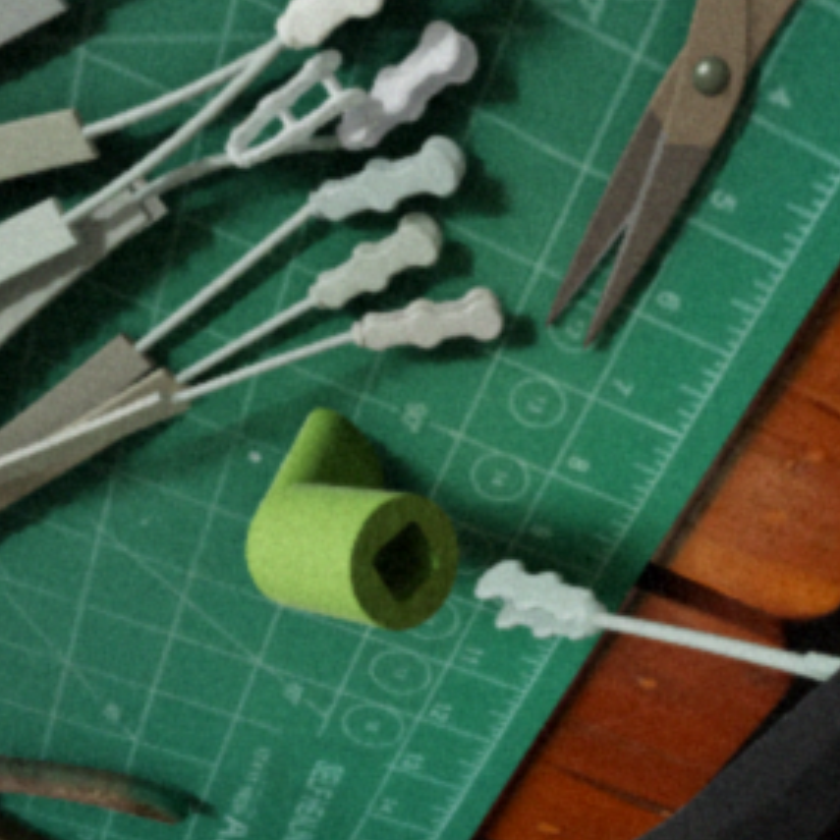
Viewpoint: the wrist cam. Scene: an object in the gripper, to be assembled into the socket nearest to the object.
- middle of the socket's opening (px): (406, 562)
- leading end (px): (497, 591)
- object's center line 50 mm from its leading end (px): (668, 647)
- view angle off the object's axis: 33.6°
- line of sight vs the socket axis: 39.5°
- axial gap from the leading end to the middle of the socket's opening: 27.6 mm
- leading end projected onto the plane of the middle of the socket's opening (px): (404, 574)
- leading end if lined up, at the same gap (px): (499, 578)
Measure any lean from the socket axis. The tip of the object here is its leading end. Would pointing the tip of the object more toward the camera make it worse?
No
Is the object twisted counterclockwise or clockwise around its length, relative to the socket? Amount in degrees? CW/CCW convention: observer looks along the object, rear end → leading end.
counterclockwise, 0.9°
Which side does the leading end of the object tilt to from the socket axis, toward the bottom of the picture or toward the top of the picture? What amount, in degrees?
up, 4.4°
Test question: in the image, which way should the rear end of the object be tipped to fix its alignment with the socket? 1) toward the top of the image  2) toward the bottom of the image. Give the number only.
1
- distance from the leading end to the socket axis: 2.5 mm
